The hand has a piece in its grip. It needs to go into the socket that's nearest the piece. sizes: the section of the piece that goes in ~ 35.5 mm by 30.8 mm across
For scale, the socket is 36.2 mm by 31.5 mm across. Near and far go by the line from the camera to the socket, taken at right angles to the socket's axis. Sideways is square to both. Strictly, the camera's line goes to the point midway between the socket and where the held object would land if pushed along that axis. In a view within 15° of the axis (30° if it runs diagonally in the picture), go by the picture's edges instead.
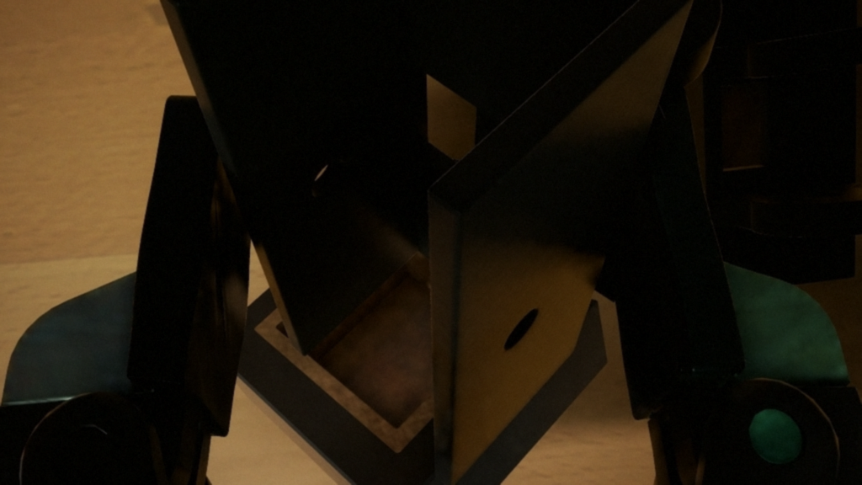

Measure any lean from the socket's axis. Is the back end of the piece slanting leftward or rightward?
It slants rightward.
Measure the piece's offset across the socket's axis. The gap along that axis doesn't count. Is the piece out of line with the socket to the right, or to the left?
right
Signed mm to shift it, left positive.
4.0 mm
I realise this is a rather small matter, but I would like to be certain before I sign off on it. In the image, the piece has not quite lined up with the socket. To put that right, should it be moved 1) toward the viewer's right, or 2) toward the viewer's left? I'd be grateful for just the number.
2
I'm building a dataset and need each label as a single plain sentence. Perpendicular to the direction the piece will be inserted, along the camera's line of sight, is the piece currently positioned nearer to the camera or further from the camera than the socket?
It is positioned nearer to the camera.
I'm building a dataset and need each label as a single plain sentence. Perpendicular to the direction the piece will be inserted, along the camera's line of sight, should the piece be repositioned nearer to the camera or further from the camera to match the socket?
It should be repositioned further from the camera.
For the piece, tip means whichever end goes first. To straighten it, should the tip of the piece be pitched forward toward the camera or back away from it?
The tip should be pitched forward toward the camera.
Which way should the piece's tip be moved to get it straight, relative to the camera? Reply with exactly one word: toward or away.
toward
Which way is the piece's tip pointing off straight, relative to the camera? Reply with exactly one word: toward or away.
away
